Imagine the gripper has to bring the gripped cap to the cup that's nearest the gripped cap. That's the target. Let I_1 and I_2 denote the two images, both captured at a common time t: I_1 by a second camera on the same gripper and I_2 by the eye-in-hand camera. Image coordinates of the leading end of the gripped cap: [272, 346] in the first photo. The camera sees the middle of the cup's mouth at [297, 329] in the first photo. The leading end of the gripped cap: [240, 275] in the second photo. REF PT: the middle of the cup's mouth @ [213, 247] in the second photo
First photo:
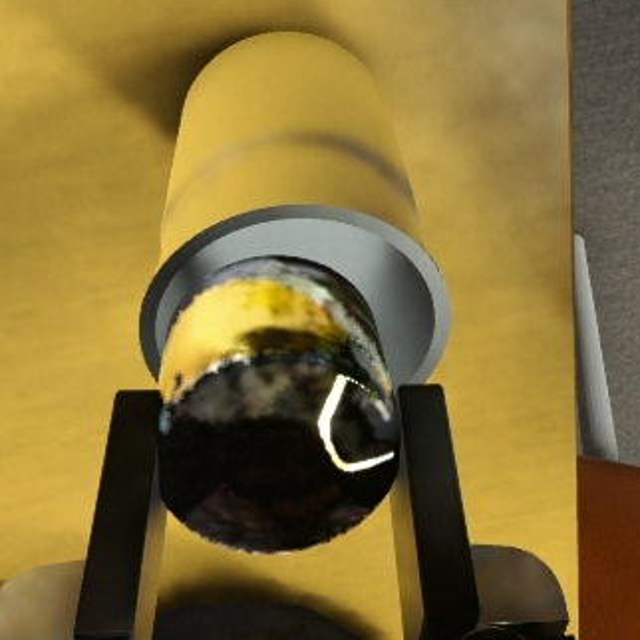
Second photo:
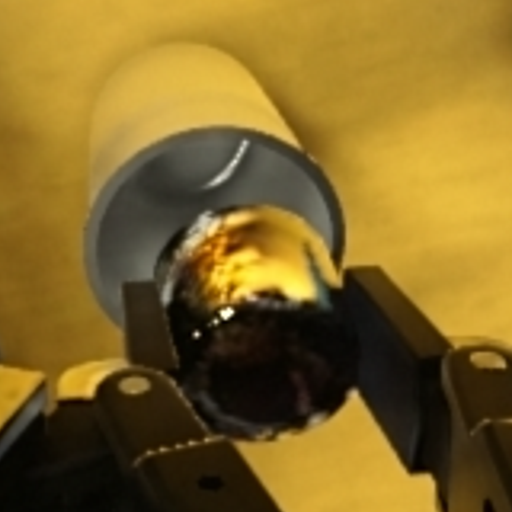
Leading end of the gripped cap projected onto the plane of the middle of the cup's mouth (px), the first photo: [272, 317]
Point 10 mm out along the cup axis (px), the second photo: [219, 269]
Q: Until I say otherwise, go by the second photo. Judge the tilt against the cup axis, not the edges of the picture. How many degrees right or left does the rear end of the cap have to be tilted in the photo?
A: 3.5° right.
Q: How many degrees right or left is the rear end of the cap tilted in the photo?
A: 3.5° left.
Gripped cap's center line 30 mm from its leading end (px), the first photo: [280, 464]
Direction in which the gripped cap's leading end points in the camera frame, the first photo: [-0.13, -0.39, 0.91]
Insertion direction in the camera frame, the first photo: [-0.10, -0.52, 0.85]
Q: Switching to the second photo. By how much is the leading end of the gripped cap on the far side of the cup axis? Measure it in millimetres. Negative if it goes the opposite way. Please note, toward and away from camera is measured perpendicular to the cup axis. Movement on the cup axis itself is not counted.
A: 4
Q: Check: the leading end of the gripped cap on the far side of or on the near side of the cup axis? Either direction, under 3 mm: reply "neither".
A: Far side
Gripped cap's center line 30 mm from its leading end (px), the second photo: [262, 375]
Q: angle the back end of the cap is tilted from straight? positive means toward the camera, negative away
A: -8.1°
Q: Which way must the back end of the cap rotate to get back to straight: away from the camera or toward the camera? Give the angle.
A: Toward the camera, 8.1°
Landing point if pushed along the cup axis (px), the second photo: [235, 258]
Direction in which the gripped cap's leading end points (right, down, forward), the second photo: [-0.01, -0.53, 0.85]
